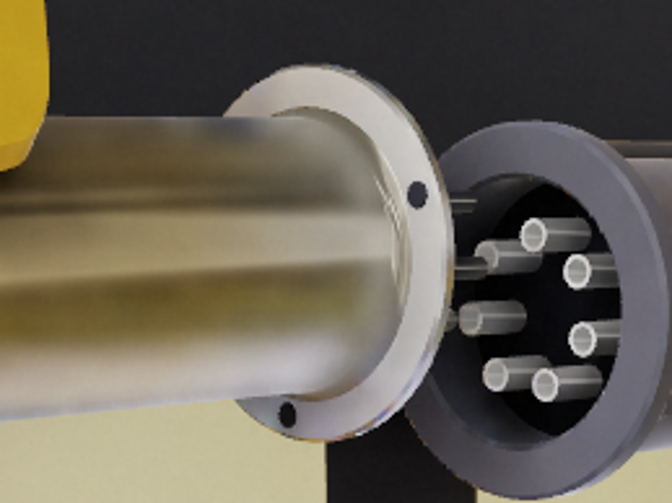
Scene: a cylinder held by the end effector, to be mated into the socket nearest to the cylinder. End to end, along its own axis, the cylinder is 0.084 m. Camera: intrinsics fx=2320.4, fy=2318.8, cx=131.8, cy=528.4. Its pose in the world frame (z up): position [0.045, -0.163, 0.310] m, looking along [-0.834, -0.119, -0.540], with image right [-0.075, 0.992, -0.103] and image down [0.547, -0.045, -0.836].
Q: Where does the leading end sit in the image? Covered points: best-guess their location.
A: (428, 249)
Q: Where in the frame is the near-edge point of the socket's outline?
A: (619, 309)
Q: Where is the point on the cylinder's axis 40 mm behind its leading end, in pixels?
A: (34, 267)
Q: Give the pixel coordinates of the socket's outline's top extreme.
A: (508, 177)
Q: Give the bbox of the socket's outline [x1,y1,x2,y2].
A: [418, 177, 617, 444]
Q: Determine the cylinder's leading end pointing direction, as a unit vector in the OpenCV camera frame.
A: [0.77, -0.11, 0.63]
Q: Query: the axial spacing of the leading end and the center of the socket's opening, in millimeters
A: 3 mm
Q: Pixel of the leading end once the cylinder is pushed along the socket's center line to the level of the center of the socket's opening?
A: (453, 248)
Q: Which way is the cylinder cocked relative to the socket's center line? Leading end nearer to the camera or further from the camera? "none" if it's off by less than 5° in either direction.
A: none
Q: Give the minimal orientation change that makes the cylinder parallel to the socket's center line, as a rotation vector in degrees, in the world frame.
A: [0, 0, -1]
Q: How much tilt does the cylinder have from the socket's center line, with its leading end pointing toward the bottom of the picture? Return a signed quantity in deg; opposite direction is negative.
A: 0
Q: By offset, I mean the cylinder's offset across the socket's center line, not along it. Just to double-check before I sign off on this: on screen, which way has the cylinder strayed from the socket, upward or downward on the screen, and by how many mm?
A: Upward, 5 mm
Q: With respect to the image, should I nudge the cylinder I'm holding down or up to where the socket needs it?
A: down
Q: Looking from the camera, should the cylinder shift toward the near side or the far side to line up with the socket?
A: Near side
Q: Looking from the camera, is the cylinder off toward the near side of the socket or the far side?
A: Far side
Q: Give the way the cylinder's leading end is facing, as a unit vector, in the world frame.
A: [-0.64, 0.69, -0.33]
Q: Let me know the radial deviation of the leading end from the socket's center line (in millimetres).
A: 8 mm
